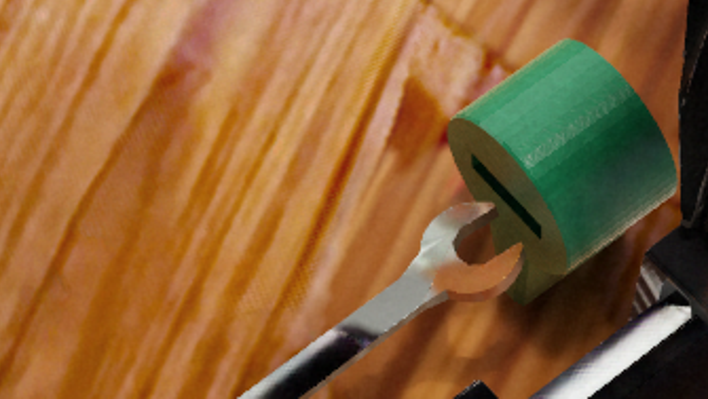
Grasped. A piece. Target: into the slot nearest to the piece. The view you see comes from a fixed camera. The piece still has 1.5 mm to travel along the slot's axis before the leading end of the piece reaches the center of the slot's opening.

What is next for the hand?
Swing the piece's tail end 9° toward the camera, pivoting on its leading end. Turn it 3° clockwise, as seen from its tail end. Shift the piece 4.3 mm up in the image and 3.1 mm toward the camera. Then slide it straight in.
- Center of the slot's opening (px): x=506, y=196
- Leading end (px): x=510, y=225
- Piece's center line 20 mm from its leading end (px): x=413, y=295
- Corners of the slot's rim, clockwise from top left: x=471, y=152, x=541, y=226, x=541, y=241, x=472, y=167
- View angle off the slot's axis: 72°
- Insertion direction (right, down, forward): [0.79, -0.55, 0.27]
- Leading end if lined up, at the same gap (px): x=499, y=201
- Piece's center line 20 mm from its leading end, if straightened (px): x=416, y=293
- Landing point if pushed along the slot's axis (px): x=517, y=220
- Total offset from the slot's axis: 5.3 mm
